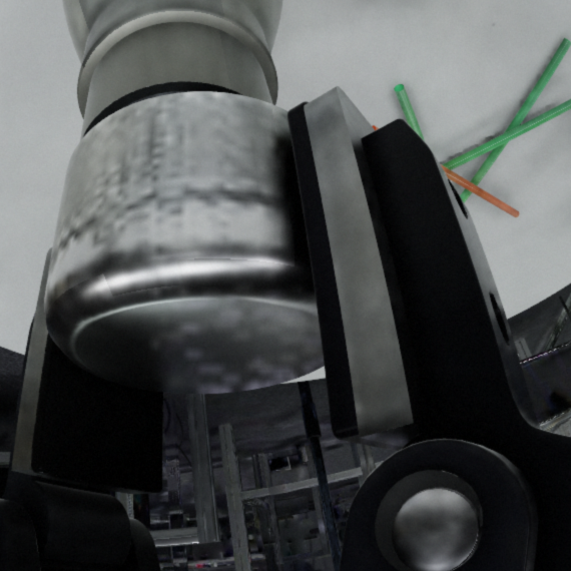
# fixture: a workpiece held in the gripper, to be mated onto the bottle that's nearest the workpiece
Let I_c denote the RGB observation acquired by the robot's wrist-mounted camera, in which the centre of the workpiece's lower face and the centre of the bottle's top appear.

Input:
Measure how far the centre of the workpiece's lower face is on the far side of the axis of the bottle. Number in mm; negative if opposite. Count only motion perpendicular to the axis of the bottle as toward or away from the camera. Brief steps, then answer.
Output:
Leading end at [200, 187], bottle at [182, 169]
Gap along the axis ≈ 3.7 mm
Pushed straight on, it lands at [199, 170]
Its miss has a component of 1.6 px to the far side
Scale that way ≈ 4.78 px/mm
Offset = 1.6 / 4.78 = 0.3 mm
So: 0.3
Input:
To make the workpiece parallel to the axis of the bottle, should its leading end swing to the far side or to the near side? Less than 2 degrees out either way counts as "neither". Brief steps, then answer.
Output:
Leading end at [200, 187]
20 mm back along its center line: [203, 310]
If it were straight, that would be at [212, 302]
The difference has a component of 7.5 px to the far side
At about 4.18 px/mm, that's 7.5 / 4.18 = 1.8 mm
Its back end leans asin(1.8 / 20) = 5° that way, so its leading end points to the near side
So: far side
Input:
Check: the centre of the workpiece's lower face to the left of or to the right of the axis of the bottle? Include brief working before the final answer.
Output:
Leading end at [200, 187], bottle at [182, 169]
Gap along the axis ≈ 3.7 mm
Pushed straight on, it lands at [199, 170]
Its miss has a component of 16.6 px right
Scale that way ≈ 6.55 px/mm
Offset = 16.6 / 6.55 = 2.5 mm
So: right
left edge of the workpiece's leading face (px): [71, 191]
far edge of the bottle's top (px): [189, 237]
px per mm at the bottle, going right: 6.6
